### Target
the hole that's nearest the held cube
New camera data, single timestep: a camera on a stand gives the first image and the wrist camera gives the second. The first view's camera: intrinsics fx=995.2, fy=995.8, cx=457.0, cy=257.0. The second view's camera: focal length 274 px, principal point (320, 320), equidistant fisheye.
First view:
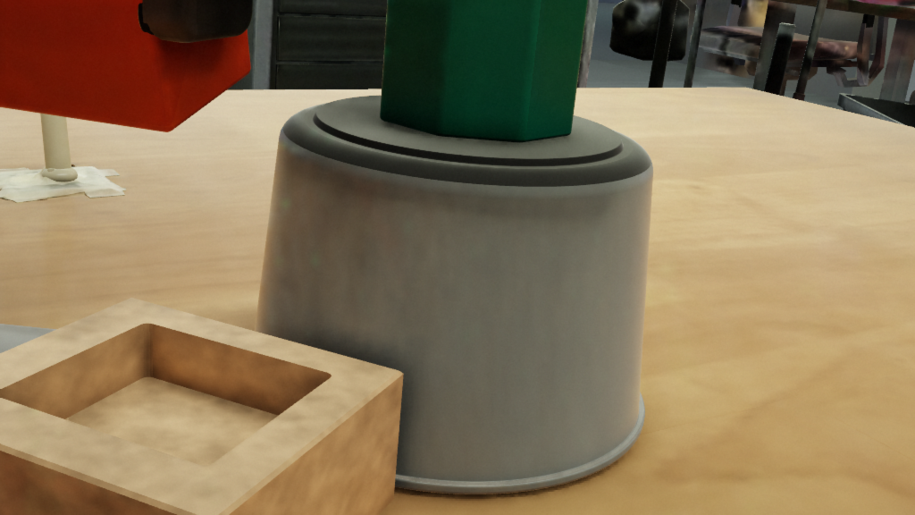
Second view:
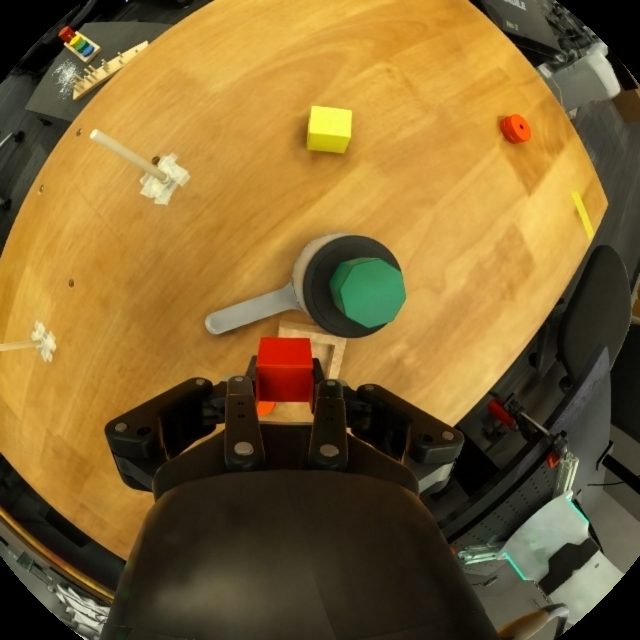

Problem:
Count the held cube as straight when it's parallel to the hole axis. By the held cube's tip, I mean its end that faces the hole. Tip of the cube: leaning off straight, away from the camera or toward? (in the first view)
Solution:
Away

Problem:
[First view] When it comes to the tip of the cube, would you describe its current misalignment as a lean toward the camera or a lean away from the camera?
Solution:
Away

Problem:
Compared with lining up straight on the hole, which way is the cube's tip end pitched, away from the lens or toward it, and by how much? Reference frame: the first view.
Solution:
Away from the lens, 11°

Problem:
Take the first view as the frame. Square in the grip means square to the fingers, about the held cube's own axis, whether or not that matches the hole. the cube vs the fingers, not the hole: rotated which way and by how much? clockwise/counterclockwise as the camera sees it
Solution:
counterclockwise, 2°

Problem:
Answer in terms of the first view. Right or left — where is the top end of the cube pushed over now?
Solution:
It is pushed over to the left.

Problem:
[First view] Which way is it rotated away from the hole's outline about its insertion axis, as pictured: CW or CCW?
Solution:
CCW

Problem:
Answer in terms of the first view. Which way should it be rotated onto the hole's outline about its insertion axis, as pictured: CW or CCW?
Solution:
CW

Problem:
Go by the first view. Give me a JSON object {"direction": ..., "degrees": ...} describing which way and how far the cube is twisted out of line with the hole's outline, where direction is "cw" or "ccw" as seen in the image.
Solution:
{"direction": "ccw", "degrees": 8}

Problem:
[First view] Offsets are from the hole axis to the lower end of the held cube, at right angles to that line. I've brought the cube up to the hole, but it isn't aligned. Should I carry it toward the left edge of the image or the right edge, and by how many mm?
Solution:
The right edge, 6.8 mm

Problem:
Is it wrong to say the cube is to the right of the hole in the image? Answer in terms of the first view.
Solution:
Yes

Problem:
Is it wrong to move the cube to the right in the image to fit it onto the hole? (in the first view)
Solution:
No

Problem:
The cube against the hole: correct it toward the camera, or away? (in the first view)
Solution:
toward the camera

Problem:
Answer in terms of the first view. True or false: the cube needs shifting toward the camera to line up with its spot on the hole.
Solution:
True

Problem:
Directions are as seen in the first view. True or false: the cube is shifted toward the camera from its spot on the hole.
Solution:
False
